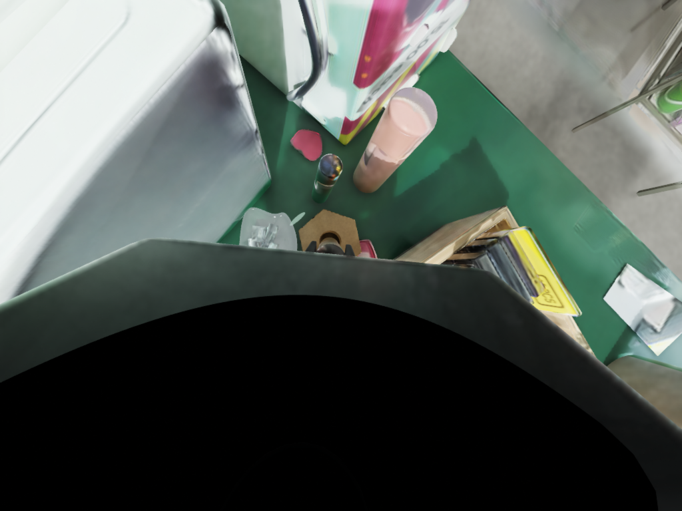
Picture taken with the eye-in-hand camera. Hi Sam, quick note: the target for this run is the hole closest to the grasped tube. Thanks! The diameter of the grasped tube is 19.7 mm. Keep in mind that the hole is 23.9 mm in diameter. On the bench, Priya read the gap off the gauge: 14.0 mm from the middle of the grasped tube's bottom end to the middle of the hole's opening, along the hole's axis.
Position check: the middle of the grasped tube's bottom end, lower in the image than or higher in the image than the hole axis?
lower
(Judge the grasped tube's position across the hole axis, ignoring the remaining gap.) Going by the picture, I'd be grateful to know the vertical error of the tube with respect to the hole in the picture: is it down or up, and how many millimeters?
Down, 6.9 mm
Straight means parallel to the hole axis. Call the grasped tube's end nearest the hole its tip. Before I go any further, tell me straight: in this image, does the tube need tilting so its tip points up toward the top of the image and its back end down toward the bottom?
No
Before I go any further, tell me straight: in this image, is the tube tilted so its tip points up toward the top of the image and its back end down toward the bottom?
Yes
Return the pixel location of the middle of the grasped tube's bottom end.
[329, 247]
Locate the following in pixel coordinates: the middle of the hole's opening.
[330, 241]
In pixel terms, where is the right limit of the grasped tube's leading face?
[339, 247]
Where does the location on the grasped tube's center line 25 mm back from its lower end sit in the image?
[329, 249]
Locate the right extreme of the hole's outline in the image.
[341, 241]
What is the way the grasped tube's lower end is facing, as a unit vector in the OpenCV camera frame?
[-0.05, -0.12, 0.99]
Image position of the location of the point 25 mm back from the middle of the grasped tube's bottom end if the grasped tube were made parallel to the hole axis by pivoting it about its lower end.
[331, 245]
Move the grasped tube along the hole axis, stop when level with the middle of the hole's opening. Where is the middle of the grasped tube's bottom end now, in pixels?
[328, 247]
